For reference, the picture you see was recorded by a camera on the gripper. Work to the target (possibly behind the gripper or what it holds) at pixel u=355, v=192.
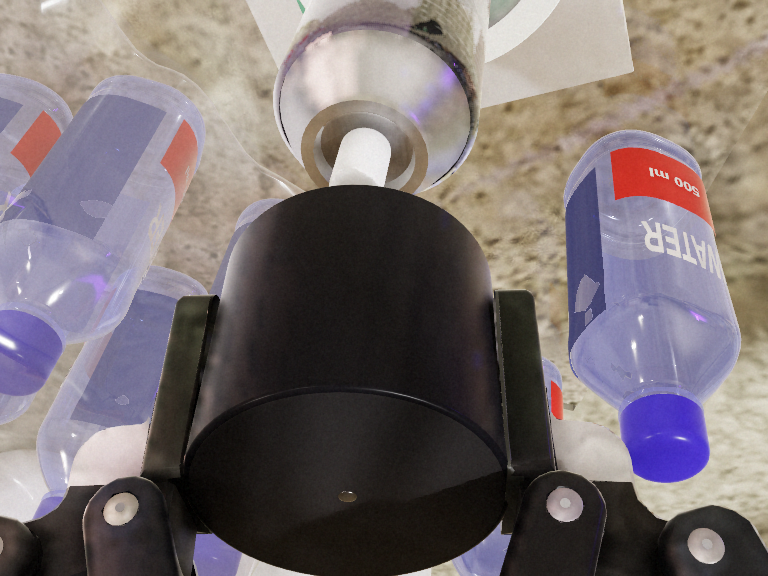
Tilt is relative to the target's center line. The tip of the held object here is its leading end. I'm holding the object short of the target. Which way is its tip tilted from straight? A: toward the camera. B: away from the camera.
B
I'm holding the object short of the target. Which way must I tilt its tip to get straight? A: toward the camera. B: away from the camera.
A
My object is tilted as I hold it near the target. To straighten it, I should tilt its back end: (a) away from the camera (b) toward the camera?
a
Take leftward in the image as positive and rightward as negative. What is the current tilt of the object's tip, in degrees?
6°
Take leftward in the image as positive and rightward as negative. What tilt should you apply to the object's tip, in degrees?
-6°
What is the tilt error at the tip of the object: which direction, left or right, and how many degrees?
Left, 6°
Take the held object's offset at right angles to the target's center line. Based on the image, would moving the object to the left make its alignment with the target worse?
No
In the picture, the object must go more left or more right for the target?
More left
